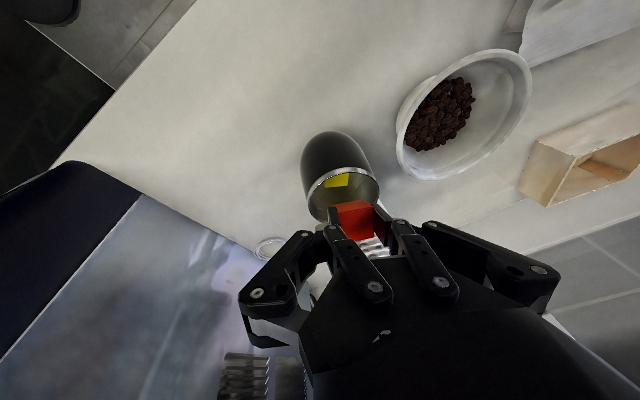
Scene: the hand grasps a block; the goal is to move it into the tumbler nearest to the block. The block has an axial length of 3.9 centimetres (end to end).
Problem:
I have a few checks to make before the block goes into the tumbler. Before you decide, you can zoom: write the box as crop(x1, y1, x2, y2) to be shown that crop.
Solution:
crop(270, 170, 390, 290)
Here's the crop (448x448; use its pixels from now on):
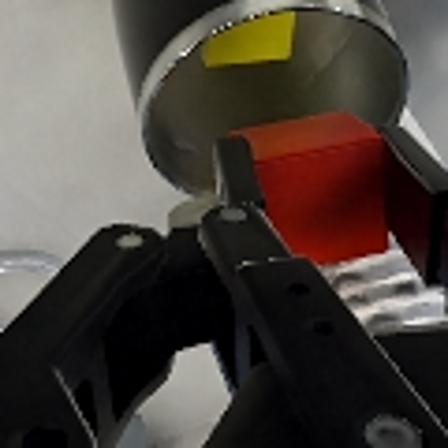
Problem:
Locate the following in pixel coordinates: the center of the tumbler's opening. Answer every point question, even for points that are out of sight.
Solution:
[276, 118]
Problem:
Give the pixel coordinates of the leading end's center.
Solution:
[289, 167]
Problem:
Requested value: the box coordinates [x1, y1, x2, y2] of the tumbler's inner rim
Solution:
[147, 9, 404, 203]
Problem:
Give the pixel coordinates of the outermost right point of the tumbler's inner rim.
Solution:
[403, 75]
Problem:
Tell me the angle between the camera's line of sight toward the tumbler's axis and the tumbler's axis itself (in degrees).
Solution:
45.8°
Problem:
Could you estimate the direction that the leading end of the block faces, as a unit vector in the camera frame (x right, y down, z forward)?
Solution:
[-0.04, -0.25, 0.97]
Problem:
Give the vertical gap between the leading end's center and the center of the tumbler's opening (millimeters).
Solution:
11.6 mm
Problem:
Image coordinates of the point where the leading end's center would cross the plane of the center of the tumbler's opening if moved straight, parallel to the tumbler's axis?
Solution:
[279, 139]
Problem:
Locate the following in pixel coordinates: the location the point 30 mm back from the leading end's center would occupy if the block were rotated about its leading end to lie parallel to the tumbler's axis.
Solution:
[318, 252]
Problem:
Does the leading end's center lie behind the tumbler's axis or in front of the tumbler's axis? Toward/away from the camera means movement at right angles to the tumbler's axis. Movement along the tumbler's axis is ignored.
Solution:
Behind
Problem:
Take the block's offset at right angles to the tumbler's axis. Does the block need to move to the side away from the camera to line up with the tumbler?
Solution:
No
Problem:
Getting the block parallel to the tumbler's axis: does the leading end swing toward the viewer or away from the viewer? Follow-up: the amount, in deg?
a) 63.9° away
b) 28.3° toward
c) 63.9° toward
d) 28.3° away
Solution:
b
